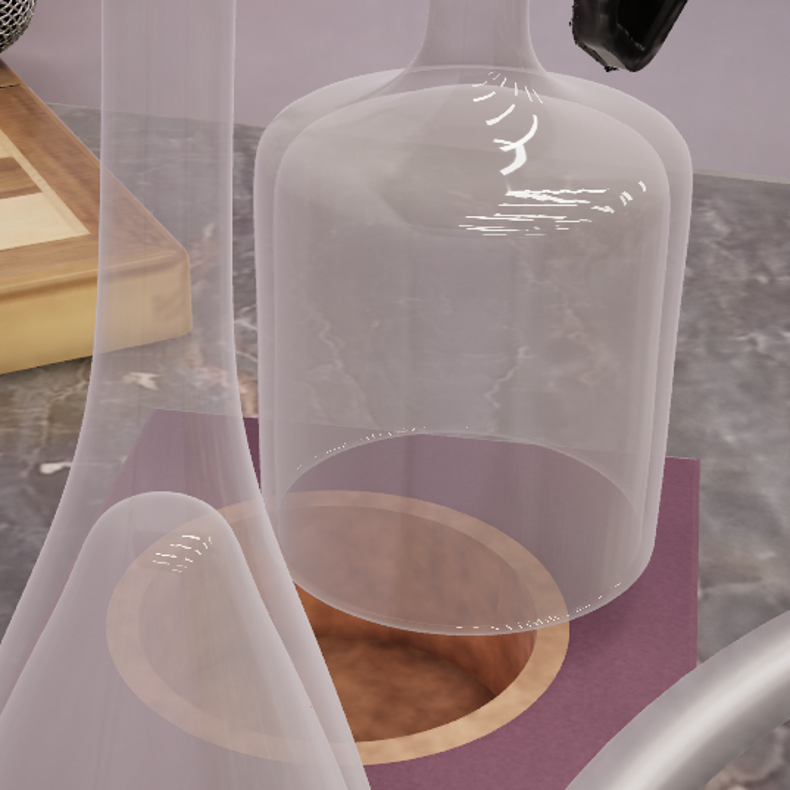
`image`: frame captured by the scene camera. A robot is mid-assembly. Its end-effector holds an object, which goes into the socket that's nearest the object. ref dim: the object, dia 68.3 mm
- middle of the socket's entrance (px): (337, 613)
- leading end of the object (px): (457, 523)
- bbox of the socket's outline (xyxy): [137, 505, 536, 742]
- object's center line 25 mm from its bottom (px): (462, 397)
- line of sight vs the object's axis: 58°
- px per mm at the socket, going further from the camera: 3.4
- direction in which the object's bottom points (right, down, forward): [0.00, 0.86, 0.51]
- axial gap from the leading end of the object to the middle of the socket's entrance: 1.36 cm
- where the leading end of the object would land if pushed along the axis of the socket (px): (454, 587)
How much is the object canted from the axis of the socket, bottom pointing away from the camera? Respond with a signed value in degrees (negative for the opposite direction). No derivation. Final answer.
-1
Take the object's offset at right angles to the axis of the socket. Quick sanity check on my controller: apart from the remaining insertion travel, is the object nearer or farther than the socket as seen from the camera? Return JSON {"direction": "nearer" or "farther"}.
{"direction": "farther"}
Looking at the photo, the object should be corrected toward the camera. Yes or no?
Yes
